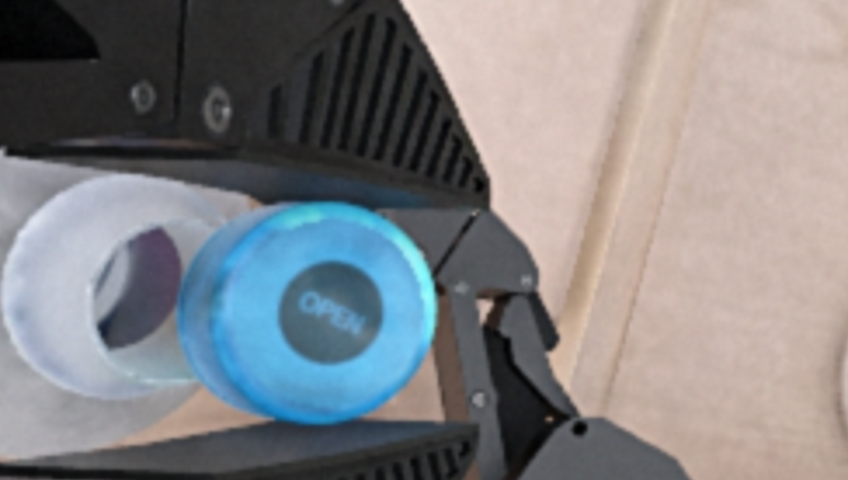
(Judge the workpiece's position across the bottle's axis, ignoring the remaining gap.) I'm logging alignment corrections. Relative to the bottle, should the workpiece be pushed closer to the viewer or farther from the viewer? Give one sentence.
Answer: It should be pushed closer to the viewer.
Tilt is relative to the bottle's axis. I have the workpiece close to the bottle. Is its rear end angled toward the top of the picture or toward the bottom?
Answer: Top
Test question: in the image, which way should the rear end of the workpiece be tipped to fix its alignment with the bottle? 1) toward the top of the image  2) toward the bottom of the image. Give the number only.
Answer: 2
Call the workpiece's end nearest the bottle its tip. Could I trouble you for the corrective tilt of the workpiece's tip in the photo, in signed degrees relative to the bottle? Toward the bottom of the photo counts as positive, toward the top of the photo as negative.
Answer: -4°
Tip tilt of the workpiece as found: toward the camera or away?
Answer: As found, the tip is tilted 11° away from the camera.
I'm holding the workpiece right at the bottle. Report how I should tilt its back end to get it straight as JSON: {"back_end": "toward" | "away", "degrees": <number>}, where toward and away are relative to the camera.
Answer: {"back_end": "away", "degrees": 11}
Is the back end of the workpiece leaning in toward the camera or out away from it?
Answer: toward
